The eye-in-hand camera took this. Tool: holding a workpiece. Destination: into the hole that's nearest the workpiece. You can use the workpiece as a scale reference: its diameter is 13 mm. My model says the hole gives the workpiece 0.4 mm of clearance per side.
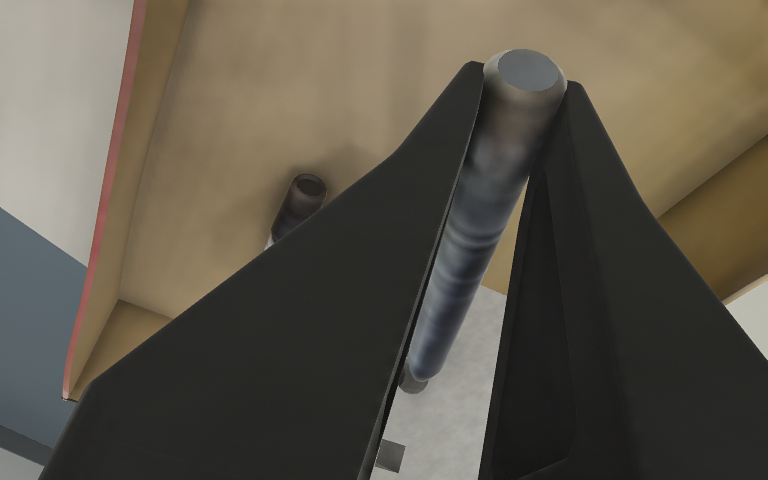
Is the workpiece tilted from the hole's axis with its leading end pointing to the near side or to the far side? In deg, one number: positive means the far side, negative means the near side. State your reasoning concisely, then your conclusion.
Leading end at (420, 373)
50 mm back along its center line: (438, 322)
If it were straight, that would be at (492, 378)
The difference has a component of 46.9 px to the near side
At about 2.94 px/mm, that's 46.9 / 2.94 = 16.0 mm
Its tail end leans asin(16.0 / 50) = 19° that way, so its leading end points to the far side
Answer: 19

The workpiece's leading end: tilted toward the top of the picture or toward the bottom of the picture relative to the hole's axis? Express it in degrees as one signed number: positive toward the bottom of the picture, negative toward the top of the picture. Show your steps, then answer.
Leading end at (420, 373)
50 mm back along its center line: (438, 322)
If it were straight, that would be at (492, 378)
The difference has a component of 52.0 px toward the top of the picture
At about 3.39 px/mm, that's 52.0 / 3.39 = 15.3 mm
Its tail end leans asin(15.3 / 50) = 18° that way, so its leading end points toward the bottom of the picture
Answer: 18

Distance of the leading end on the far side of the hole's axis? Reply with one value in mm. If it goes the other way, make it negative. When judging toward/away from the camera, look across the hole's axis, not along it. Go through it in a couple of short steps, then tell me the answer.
Leading end at (420, 373), hole at (412, 375)
Gap along the axis ≈ 1.8 mm
Pushed straight in, it lands at (418, 373)
Its miss has a component of 5.9 px to the far side
Scale that way ≈ 2.39 px/mm
Offset = 5.9 / 2.39 = 2.5 mm
Answer: 2.5

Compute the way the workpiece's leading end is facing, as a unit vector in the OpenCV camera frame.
[-0.05, 0.52, 0.86]

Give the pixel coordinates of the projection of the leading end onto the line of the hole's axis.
(414, 375)

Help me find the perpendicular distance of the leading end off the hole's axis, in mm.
2.6
